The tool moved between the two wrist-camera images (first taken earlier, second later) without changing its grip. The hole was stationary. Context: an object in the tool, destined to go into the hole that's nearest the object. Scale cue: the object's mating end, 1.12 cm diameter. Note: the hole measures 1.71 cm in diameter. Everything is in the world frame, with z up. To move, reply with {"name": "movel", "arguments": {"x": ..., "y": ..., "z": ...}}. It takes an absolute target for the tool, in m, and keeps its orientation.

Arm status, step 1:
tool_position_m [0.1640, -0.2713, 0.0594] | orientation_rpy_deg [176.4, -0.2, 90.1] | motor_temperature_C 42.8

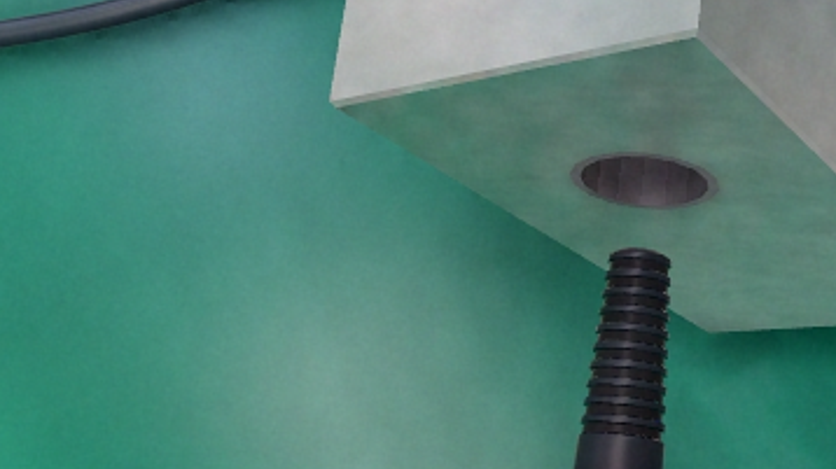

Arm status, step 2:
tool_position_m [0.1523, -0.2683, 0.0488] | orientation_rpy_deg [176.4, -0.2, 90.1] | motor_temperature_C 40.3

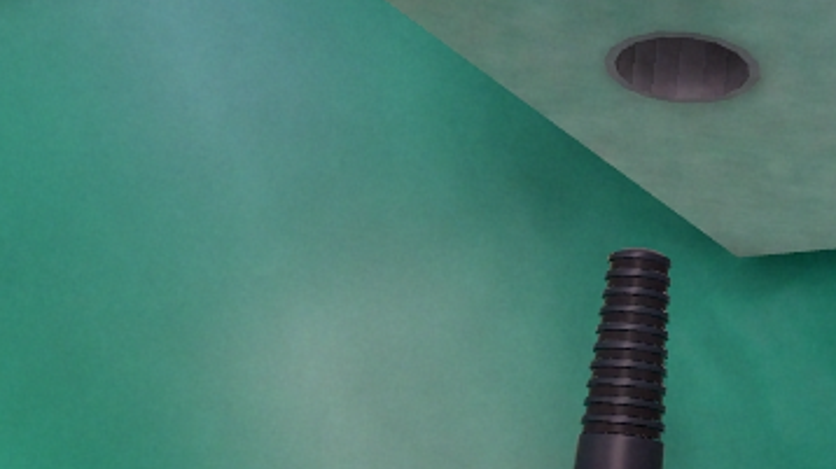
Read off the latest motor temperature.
40.3 C
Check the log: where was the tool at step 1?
[0.1640, -0.2713, 0.0594]
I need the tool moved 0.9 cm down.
{"name": "movel", "arguments": {"x": 0.1523, "y": -0.2683, "z": 0.0398}}
